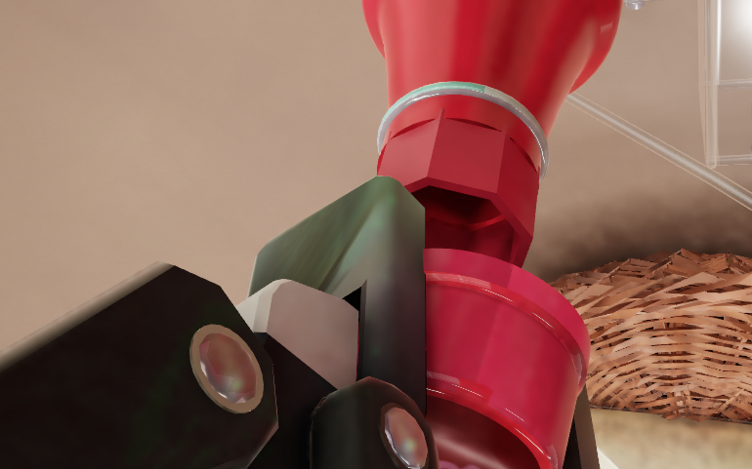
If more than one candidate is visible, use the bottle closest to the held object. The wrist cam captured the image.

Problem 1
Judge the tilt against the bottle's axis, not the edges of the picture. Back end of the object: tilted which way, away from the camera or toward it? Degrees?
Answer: Away from the camera, 4°
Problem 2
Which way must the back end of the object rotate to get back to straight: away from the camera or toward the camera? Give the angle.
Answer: Toward the camera, 4°
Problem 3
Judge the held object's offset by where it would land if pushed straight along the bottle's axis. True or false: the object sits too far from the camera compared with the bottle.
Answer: False
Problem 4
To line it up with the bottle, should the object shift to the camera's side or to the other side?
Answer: the other side
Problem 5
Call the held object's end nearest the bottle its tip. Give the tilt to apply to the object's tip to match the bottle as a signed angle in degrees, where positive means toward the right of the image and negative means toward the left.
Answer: -8°
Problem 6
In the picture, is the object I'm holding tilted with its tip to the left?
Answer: No
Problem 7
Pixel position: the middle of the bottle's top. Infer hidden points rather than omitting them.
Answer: (445, 242)
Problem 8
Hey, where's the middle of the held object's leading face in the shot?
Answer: (473, 328)
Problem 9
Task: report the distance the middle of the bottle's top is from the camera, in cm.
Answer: 12.9 cm
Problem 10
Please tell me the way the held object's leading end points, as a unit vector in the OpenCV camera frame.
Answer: [0.25, -0.70, 0.68]
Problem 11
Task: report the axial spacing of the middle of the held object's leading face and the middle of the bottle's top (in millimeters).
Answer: 16 mm
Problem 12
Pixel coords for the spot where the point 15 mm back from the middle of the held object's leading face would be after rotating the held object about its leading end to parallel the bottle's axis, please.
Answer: (457, 434)
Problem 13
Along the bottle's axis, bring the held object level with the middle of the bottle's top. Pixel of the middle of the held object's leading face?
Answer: (487, 232)
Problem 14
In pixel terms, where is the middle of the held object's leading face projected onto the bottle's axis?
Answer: (427, 336)
